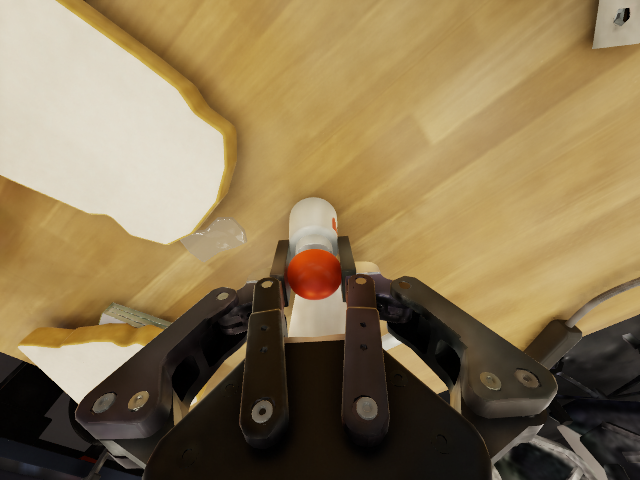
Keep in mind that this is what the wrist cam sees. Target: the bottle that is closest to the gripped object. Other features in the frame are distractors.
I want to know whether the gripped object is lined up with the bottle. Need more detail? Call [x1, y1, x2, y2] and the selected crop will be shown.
[260, 200, 360, 300]
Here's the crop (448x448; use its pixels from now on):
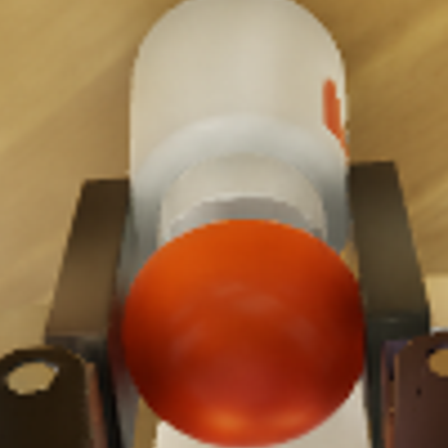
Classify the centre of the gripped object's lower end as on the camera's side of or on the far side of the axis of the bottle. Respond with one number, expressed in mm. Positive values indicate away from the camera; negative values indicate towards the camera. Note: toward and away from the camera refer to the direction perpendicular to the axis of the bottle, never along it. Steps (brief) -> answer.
Leading end at (245,321), bottle at (243,267)
Gap along the axis ≈ 6.7 mm
Pushed straight on, it lands at (244,287)
Its miss has a component of 20.8 px away from the camera
Scale that way ≈ 6.3 px/mm
Offset = 20.8 / 6.3 = 3.3 mm
Answer: 3.3
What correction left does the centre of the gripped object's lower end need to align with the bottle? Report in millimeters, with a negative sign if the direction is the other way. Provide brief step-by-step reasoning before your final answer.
Leading end at (245,321), bottle at (243,267)
Gap along the axis ≈ 6.7 mm
Pushed straight on, it lands at (244,287)
Its miss has a component of 0.8 px right
Scale that way ≈ 7.85 px/mm
Offset = 0.8 / 7.85 = 0.1 mm
Answer: 0.1
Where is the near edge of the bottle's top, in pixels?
(241,193)
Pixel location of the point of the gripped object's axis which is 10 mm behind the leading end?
(245,370)
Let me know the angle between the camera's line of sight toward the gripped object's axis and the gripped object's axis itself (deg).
35
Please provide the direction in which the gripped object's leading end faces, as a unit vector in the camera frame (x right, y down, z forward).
[-0.02, -0.46, 0.89]
